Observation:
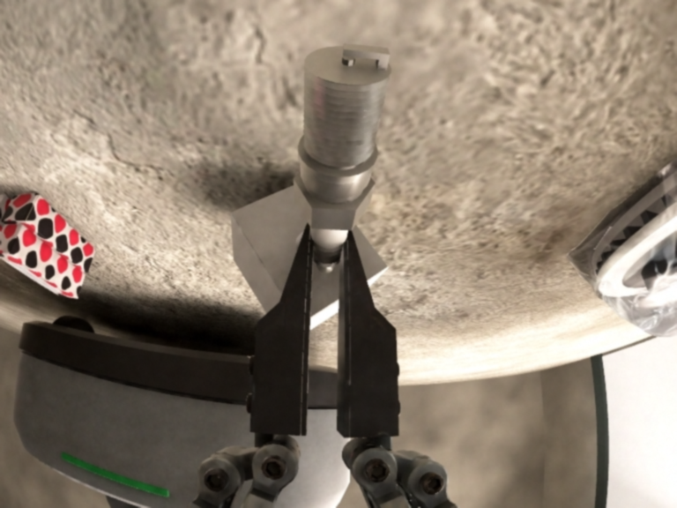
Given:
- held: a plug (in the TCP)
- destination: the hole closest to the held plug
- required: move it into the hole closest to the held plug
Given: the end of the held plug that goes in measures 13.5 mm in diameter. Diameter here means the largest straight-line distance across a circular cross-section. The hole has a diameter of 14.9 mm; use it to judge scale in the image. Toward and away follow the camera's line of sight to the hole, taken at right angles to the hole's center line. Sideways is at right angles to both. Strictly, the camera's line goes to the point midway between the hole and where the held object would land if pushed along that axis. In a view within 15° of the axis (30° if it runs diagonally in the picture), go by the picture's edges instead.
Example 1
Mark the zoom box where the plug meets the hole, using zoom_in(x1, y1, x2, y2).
zoom_in(220, 190, 420, 390)
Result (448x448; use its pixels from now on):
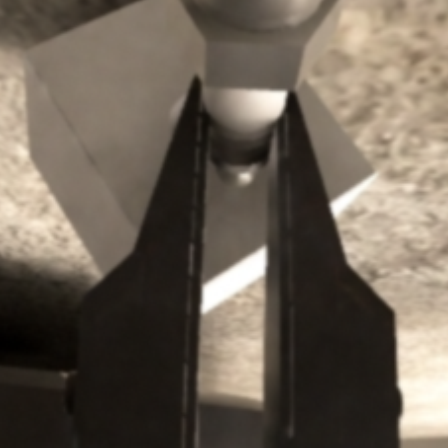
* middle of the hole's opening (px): (210, 125)
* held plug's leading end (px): (236, 171)
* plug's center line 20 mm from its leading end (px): (243, 103)
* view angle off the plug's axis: 26°
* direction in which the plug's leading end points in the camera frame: [-0.08, 0.47, 0.88]
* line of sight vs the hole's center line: 30°
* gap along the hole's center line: 15.8 mm
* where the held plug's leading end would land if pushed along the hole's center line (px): (215, 207)
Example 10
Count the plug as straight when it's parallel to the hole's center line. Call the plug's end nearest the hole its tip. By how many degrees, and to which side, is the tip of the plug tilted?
10° to the right
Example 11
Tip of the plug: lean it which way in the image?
Left
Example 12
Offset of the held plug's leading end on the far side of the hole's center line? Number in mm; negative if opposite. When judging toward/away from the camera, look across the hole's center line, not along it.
-14.2
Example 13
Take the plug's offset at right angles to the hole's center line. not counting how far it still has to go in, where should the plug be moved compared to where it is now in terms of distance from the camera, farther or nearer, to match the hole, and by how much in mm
farther, 14.2 mm
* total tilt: 11°
